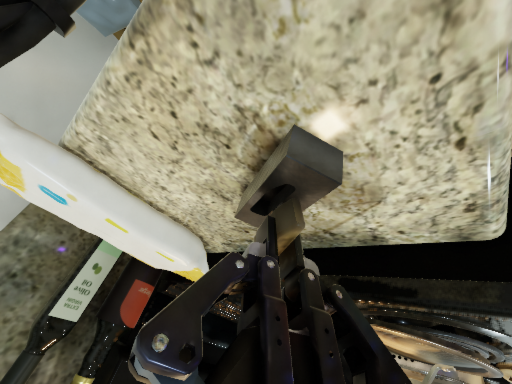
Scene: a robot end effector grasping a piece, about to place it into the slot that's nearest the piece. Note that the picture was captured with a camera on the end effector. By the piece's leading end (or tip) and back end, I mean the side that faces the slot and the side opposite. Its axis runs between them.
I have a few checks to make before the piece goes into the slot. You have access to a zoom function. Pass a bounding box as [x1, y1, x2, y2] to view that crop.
[220, 160, 330, 270]
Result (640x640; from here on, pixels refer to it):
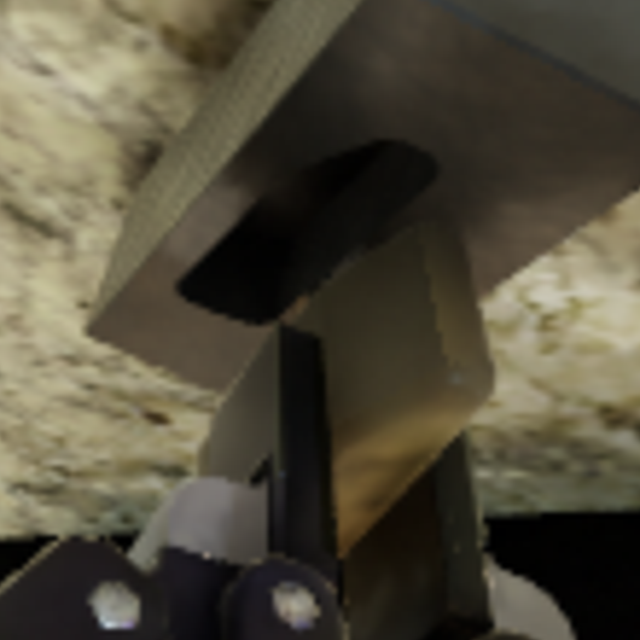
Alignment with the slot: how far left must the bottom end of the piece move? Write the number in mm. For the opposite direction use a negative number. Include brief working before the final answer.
Leading end at (320, 346), slot at (293, 236)
Gap along the axis ≈ 11.1 mm
Pushed straight in, it lands at (336, 280)
Its miss has a component of 52.4 px right
Scale that way ≈ 7.12 px/mm
Offset = 52.4 / 7.12 = 7.4 mm
Final answer: 7.4
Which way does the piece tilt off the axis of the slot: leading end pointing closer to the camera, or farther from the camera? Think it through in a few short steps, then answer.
If it were straight, the piece would be seen about 61° from end-on
It's seen about 45° from end-on
Its back end leans 61 - 45 = 16° closer to the camera, so its leading end points farther from the camera
Final answer: Farther
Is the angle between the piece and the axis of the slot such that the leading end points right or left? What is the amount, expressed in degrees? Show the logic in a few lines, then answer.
Leading end at (320, 346)
10 mm back along its center line: (323, 400)
If it were straight, that would be at (305, 409)
The difference has a component of 15.3 px right
At about 7.57 px/mm, that's 15.3 / 7.57 = 2.0 mm
Its back end leans asin(2.0 / 10) = 12° that way, so its leading end points left
Final answer: Left, 12°
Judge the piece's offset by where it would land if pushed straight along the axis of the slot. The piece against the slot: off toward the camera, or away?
away
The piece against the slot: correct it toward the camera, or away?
toward the camera
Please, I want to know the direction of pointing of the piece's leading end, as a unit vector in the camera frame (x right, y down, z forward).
[0.02, -0.61, 0.79]
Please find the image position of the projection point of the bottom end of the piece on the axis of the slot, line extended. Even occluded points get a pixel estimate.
(275, 303)
